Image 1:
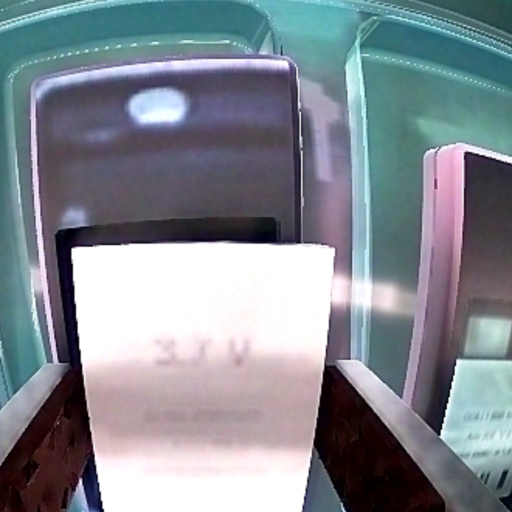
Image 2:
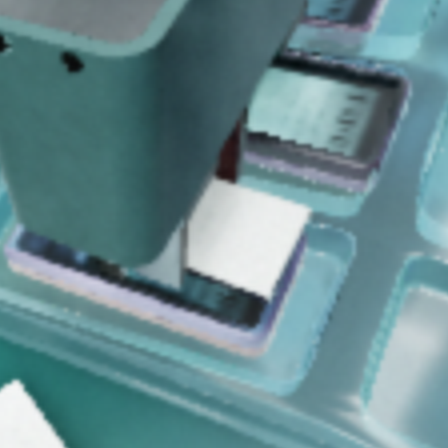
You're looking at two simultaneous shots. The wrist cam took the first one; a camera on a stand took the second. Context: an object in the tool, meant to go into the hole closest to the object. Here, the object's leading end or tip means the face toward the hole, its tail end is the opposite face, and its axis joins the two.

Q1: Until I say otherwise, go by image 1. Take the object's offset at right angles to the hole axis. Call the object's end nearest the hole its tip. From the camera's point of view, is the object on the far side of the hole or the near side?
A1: The far side
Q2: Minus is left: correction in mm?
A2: -6.6 mm
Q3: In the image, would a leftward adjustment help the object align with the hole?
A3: Yes
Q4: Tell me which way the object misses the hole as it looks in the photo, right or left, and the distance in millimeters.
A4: Right, 6.6 millimeters
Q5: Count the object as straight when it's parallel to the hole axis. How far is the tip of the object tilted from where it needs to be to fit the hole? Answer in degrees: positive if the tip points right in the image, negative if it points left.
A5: -2°
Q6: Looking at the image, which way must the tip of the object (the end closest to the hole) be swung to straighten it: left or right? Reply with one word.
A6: right
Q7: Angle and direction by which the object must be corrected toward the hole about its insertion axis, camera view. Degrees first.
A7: 2° counterclockwise
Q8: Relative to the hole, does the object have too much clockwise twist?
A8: Yes.
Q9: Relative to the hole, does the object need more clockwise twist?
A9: No.
